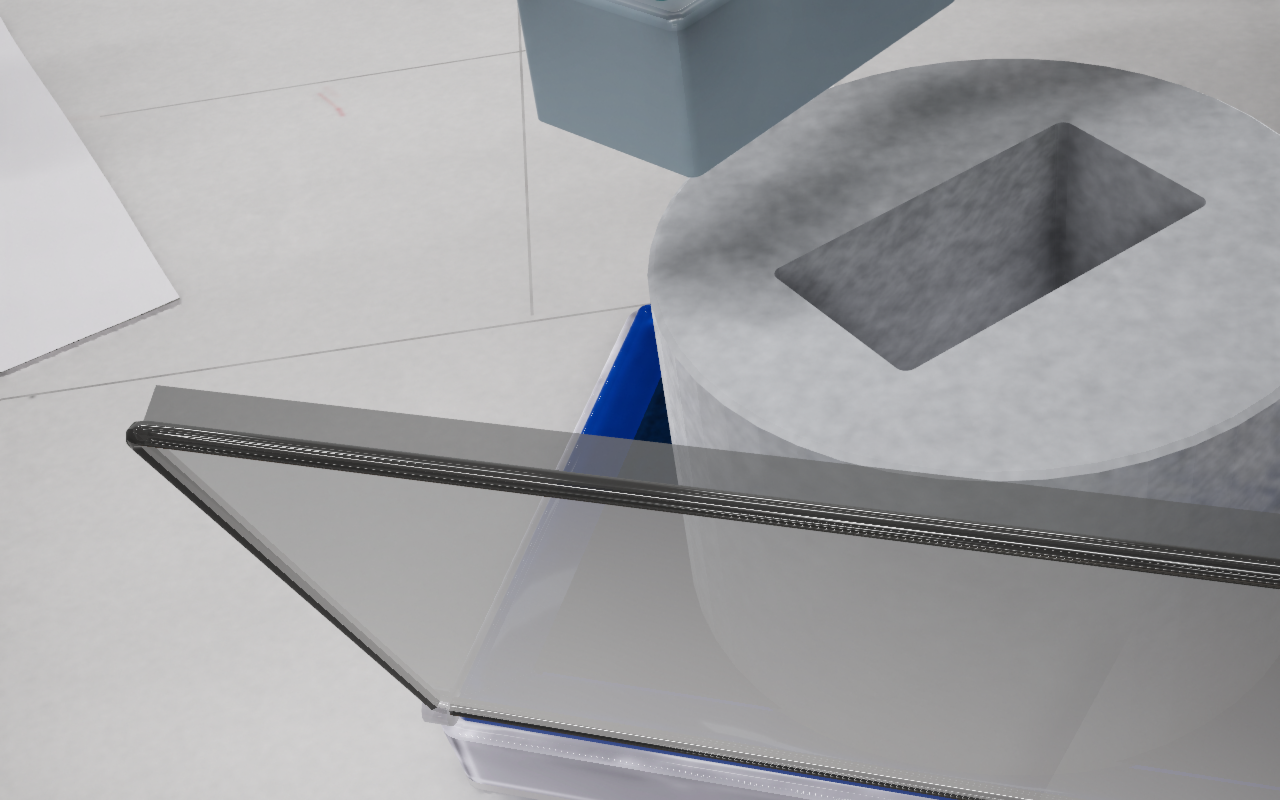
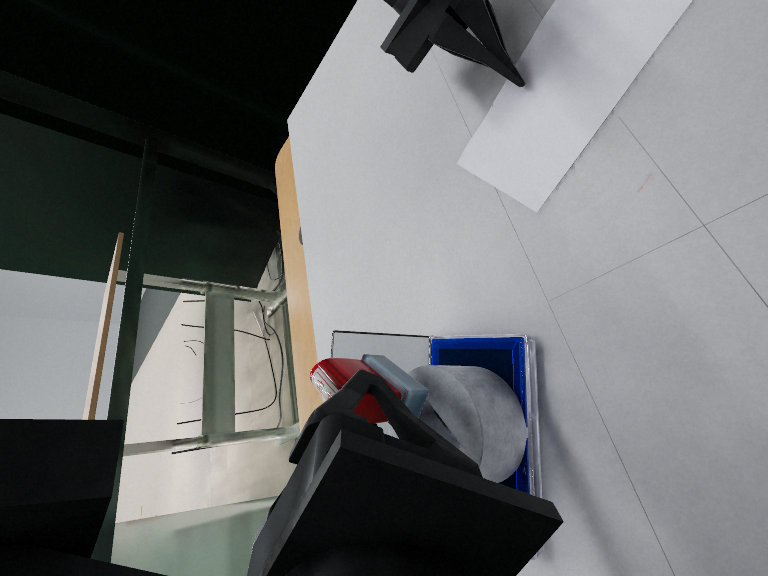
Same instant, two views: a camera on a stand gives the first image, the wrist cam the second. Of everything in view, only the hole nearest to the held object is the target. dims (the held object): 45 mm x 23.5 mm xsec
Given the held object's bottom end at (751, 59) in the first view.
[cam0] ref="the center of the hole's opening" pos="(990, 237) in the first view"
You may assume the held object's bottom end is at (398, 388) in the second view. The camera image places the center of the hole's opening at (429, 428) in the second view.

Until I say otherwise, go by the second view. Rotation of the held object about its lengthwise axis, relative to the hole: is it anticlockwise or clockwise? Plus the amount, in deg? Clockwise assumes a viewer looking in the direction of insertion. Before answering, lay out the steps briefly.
Across its leading end, its midline runs from (391, 405) to (404, 371)
Matched to the hole, that would run from (389, 402) to (407, 374)
So it's rolled about 14° anticlockwise
Final answer: 14 degrees anticlockwise
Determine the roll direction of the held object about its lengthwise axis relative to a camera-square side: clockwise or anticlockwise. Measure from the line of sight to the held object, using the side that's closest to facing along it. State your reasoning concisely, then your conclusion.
Across its leading end, its midline runs from (391, 405) to (404, 371)
Square to the camera, that would run from (398, 408) to (397, 368)
So it's rolled about 31° clockwise
Final answer: Clockwise
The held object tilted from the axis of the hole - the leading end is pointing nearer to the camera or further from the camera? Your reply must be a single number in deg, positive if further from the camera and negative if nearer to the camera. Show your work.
Leading end at (398, 388)
50 mm back along its center line: (332, 389)
If it were straight, that would be at (329, 390)
The difference has a component of 2.4 px nearer to the camera
At about 1.04 px/mm, that's 2.4 / 1.04 = 2.3 mm
Its back end leans asin(2.3 / 50) = 3° that way, so its leading end points further from the camera
Final answer: 3
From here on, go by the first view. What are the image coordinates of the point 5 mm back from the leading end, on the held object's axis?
(747, 17)
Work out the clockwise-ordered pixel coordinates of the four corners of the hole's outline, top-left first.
(769, 272), (1063, 119), (1211, 202), (904, 374)
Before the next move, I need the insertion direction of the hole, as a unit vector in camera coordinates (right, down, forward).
[0.12, 0.75, 0.65]
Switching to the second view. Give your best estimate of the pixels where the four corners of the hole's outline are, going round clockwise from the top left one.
(418, 389), (461, 445), (441, 473), (402, 414)
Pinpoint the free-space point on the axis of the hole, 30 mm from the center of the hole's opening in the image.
(395, 433)
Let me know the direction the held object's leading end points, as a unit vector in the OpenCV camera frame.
[0.73, 0.17, 0.66]
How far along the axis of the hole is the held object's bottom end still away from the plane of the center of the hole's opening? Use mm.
24.8 mm
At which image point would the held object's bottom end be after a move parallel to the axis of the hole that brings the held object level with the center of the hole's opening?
(425, 387)
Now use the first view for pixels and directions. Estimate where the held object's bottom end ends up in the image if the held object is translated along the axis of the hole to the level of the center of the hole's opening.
(769, 240)
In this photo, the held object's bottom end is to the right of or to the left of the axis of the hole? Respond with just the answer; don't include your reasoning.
Left
